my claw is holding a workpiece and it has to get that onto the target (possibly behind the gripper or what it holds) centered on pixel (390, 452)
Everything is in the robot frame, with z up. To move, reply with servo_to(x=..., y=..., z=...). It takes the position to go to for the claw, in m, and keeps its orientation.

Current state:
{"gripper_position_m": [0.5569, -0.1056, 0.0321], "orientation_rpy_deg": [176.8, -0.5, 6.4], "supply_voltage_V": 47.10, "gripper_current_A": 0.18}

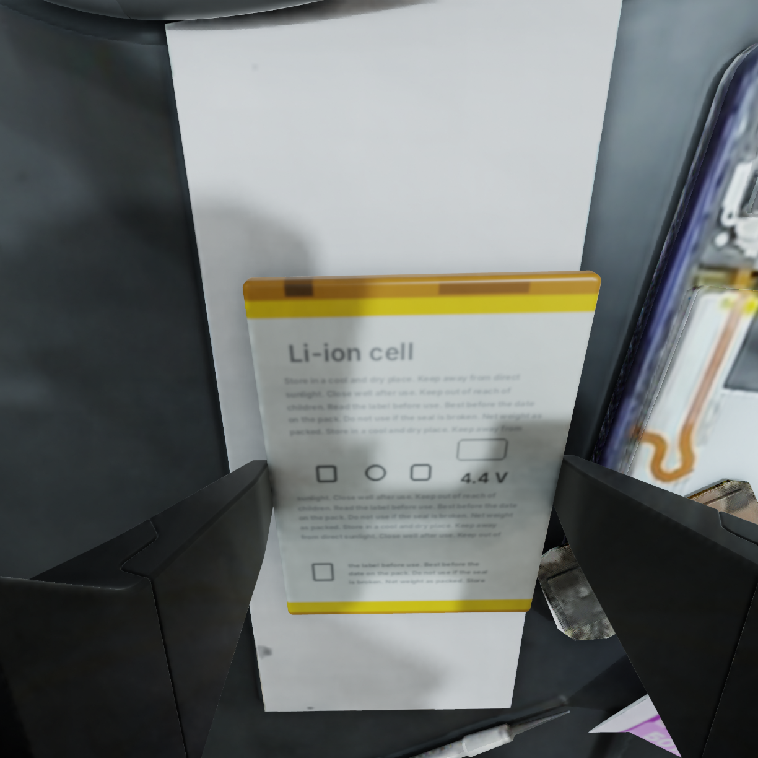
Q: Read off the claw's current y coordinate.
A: -0.1056
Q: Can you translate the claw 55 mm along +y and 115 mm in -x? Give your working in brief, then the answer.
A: Now at [0.5569, -0.1056, 0.0321]
Move by [-0.1150, 0.0550, 0.0000]
x: 0.5569 - 0.1150 = 0.4419
y: -0.1056 + 0.0550 = -0.0506
z: 0.0321 + 0.0000 = 0.0321
So: servo_to(x=0.4419, y=-0.0506, z=0.0321)
